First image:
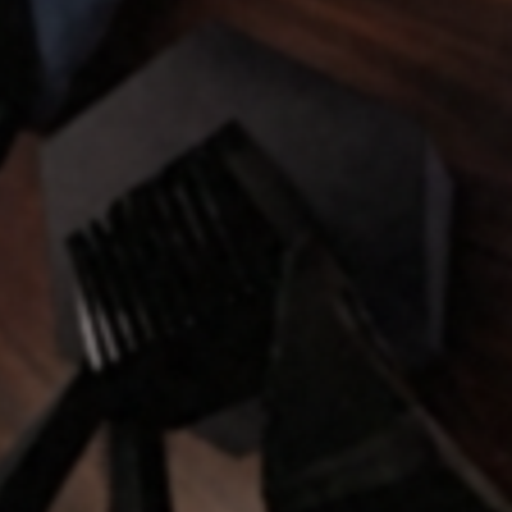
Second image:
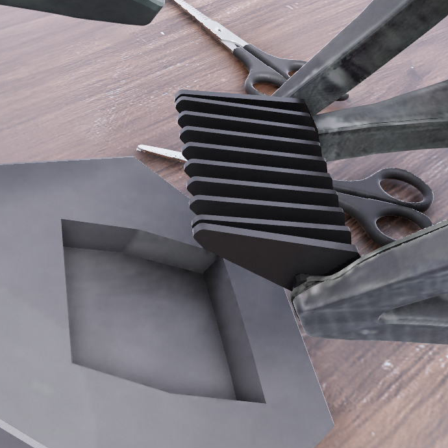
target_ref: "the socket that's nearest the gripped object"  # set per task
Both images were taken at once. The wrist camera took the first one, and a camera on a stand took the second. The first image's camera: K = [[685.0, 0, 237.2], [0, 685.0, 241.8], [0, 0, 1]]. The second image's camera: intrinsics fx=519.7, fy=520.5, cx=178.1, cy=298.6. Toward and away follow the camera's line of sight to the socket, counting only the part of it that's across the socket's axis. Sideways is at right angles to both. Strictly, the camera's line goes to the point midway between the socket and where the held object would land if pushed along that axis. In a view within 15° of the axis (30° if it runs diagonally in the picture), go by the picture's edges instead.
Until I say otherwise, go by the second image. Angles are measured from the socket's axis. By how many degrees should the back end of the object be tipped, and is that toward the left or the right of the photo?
8.9°, toward the left.
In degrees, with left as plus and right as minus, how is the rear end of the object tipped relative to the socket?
-8.9°
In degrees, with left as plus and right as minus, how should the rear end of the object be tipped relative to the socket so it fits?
+8.9°
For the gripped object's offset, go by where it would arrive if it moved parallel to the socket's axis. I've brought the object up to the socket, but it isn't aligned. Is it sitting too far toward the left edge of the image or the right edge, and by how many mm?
The right edge, 2.1 mm
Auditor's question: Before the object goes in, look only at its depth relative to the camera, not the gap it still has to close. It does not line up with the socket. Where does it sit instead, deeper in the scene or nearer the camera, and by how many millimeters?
Deeper in the scene, 4.4 mm
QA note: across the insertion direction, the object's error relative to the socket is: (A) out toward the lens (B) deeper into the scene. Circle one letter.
B
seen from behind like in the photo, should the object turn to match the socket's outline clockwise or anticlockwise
anticlockwise
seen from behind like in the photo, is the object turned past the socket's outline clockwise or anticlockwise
clockwise
